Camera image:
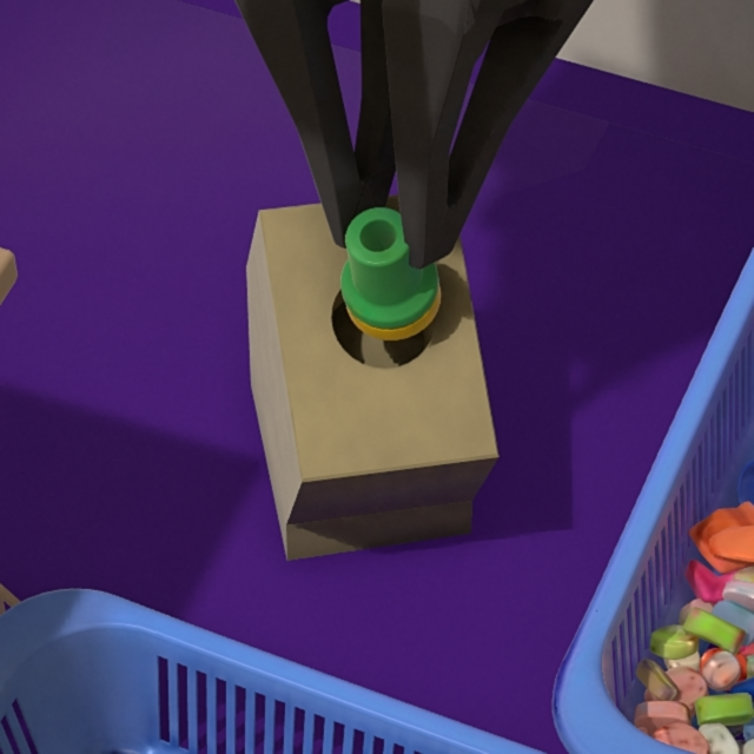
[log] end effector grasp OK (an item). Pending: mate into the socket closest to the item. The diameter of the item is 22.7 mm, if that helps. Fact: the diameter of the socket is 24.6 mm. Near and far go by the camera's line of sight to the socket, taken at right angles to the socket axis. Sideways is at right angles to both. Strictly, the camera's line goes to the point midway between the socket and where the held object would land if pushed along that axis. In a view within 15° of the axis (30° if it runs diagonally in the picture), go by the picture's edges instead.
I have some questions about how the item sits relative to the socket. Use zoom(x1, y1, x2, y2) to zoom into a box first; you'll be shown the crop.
zoom(280, 210, 490, 420)
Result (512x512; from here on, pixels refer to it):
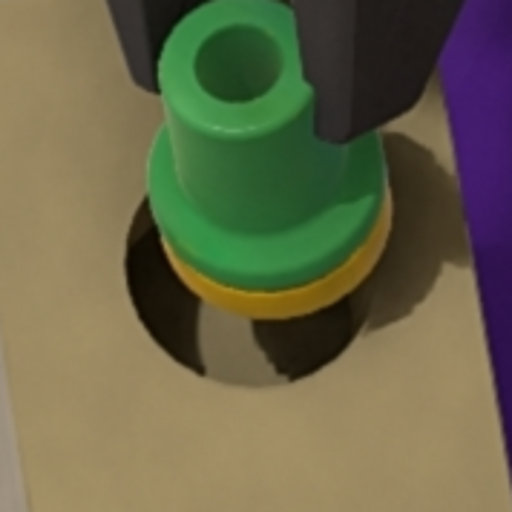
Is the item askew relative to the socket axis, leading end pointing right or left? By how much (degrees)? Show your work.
Leading end at (276, 217)
30 mm back along its center line: (240, 69)
If it were straight, that would be at (315, 118)
The difference has a component of 87.6 px left
At about 10.8 px/mm, that's 87.6 / 10.8 = 8.1 mm
Its tail end leans asin(8.1 / 30) = 16° that way, so its leading end points right
Answer: 16 degrees right
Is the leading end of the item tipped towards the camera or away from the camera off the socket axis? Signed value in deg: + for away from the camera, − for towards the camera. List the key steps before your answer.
Leading end at (276, 217)
30 mm back along its center line: (240, 69)
If it were straight, that would be at (315, 118)
The difference has a component of 23.8 px away from the camera
At about 10.16 px/mm, that's 23.8 / 10.16 = 2.3 mm
Its tail end leans asin(2.3 / 30) = 4° that way, so its leading end points towards the camera
Answer: -4
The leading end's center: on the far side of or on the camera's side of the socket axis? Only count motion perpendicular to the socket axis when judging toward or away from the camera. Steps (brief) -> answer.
Leading end at (276, 217), socket at (251, 265)
Gap along the axis ≈ 4.6 mm
Pushed straight in, it lands at (271, 231)
Its miss has a component of 38.9 px away from the camera
Scale that way ≈ 9.76 px/mm
Offset = 38.9 / 9.76 = 4.0 mm
Answer: far side
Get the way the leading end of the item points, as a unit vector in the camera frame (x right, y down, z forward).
[0.12, 0.43, 0.89]
